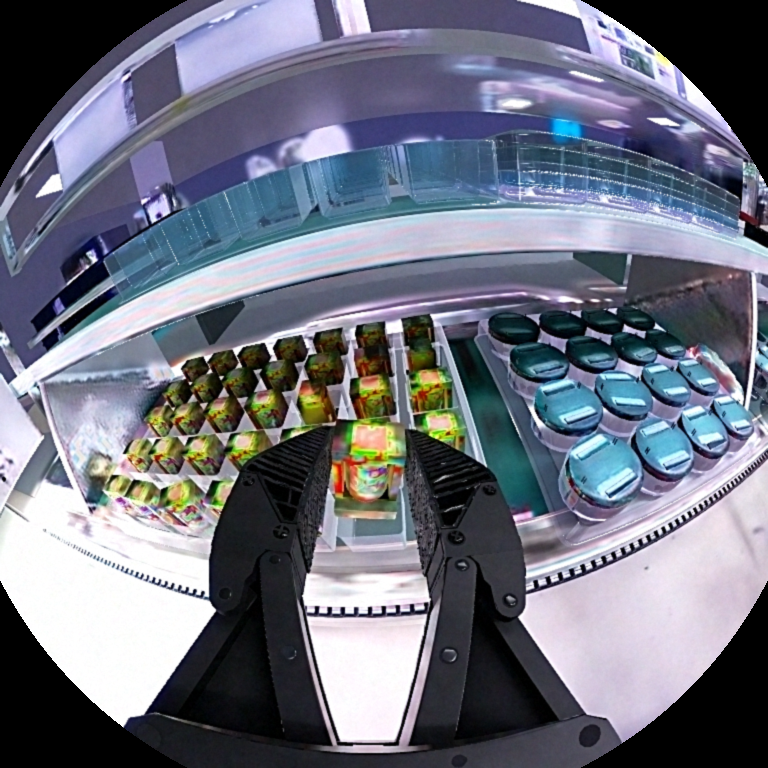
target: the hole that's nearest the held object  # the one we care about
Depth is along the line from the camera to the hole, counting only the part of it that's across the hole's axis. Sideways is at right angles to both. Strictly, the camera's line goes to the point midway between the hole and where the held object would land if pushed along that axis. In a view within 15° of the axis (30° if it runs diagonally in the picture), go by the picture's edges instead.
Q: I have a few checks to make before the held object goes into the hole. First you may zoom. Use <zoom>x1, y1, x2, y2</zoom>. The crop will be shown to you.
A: <zoom>260, 420, 420, 580</zoom>
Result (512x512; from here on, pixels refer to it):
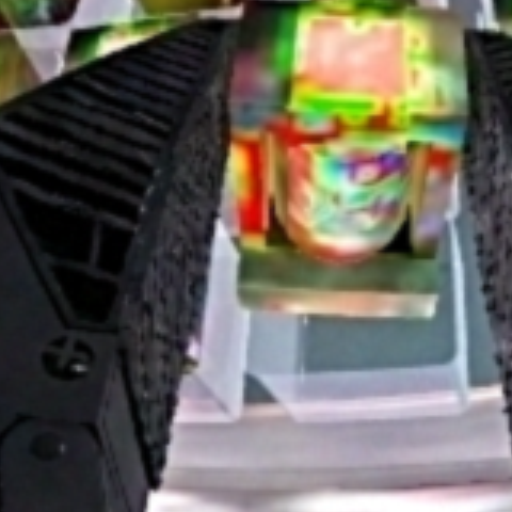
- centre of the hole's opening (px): (349, 276)
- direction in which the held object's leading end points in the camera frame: [-0.08, 0.78, 0.62]
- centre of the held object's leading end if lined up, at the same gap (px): (334, 242)
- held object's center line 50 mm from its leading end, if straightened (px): (263, 64)
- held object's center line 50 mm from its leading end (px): (350, 63)
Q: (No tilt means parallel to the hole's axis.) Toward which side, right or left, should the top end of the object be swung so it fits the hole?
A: left
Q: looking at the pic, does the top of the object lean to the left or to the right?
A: right
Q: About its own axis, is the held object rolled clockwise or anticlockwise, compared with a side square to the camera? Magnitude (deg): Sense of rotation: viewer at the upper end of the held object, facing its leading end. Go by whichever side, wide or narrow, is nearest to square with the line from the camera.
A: anticlockwise, 1.4°
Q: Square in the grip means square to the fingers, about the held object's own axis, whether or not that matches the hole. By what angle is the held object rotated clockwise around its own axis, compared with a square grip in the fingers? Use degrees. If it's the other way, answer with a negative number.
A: 0.5
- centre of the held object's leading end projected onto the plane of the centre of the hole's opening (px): (352, 273)
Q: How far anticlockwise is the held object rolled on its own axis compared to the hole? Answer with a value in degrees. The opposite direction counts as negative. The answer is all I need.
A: -0.1
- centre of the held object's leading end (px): (337, 239)
